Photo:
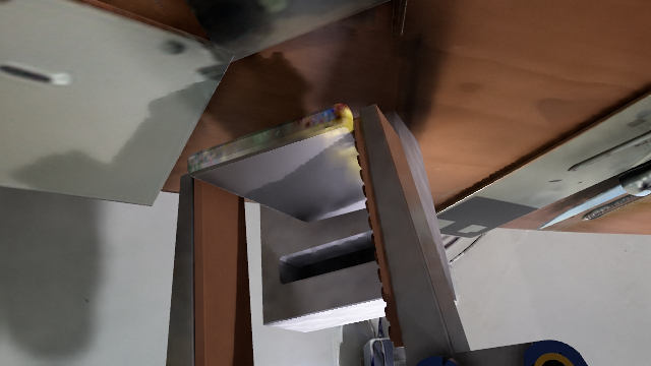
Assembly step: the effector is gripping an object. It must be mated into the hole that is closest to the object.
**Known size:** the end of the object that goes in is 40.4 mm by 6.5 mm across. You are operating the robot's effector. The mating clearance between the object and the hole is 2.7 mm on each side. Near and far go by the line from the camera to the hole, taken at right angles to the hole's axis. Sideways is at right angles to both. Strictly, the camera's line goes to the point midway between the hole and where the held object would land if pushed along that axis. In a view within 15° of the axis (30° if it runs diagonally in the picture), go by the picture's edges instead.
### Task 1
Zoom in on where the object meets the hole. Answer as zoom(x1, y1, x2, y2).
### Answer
zoom(200, 10, 530, 340)
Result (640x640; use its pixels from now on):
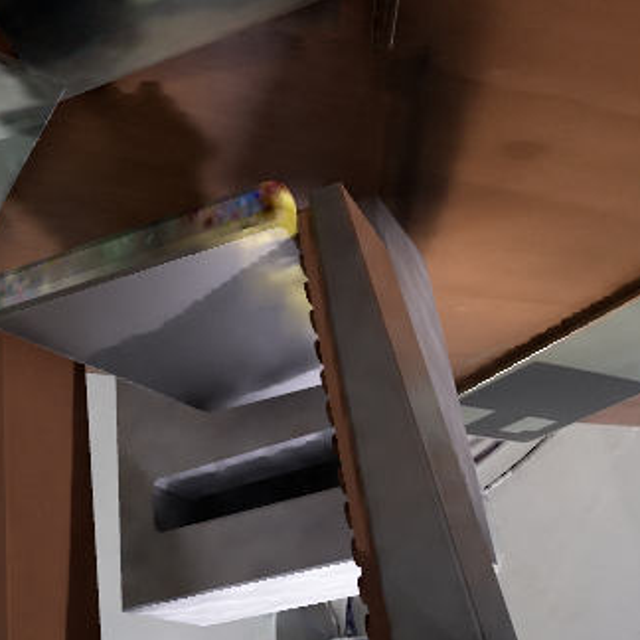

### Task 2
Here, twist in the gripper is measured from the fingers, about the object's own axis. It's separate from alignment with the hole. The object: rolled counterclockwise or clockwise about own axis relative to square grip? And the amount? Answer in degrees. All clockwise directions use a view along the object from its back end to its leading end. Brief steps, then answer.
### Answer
Across its leading end, its midline runs from (207, 401) to (379, 355)
Square in the fingers, that would run from (207, 402) to (379, 355)
So it's rolled about 0°
Final answer: 0°

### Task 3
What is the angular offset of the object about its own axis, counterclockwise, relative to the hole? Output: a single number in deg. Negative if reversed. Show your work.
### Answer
Across its leading end, its midline runs from (207, 401) to (379, 355)
Matched to the hole, that would run from (207, 402) to (378, 354)
So it's rolled about 0°
Final answer: 0

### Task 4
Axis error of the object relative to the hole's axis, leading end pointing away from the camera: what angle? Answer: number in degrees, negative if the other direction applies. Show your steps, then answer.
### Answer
Leading end at (290, 379)
50 mm back along its center line: (173, 293)
If it were straight, that would be at (140, 273)
The difference has a component of 36.0 px toward the camera
At about 4.77 px/mm, that's 36.0 / 4.77 = 7.5 mm
Its back end leans asin(7.5 / 50) = 9° that way, so its leading end points away from the camera
Final answer: +9
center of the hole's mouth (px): (244, 482)
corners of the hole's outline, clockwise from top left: (151, 481), (343, 424), (352, 483), (153, 535)
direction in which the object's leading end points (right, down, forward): [0.39, 0.30, 0.87]
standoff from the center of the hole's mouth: 5.2 mm
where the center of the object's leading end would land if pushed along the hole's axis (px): (301, 387)
